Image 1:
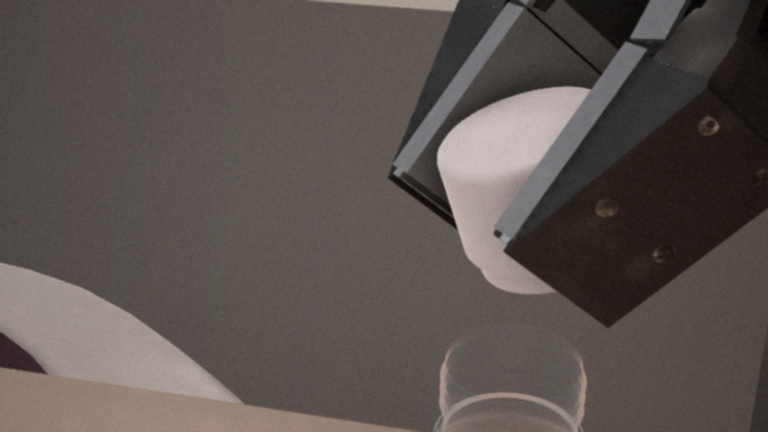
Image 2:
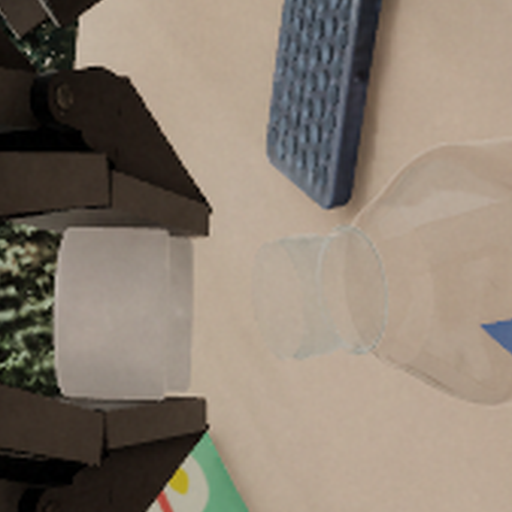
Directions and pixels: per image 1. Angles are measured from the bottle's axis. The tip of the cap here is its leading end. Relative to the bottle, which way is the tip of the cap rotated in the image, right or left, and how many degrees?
Right, 19 degrees
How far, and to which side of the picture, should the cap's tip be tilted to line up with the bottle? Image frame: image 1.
19° to the left
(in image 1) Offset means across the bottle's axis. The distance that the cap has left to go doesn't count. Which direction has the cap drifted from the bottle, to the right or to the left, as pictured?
It has drifted to the right.
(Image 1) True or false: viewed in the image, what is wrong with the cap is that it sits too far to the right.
True
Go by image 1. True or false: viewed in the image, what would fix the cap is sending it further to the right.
False
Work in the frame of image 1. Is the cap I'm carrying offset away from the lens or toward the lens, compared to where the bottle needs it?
It's offset away from the lens.
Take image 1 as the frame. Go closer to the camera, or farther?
Closer.
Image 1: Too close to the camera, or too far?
Too far.
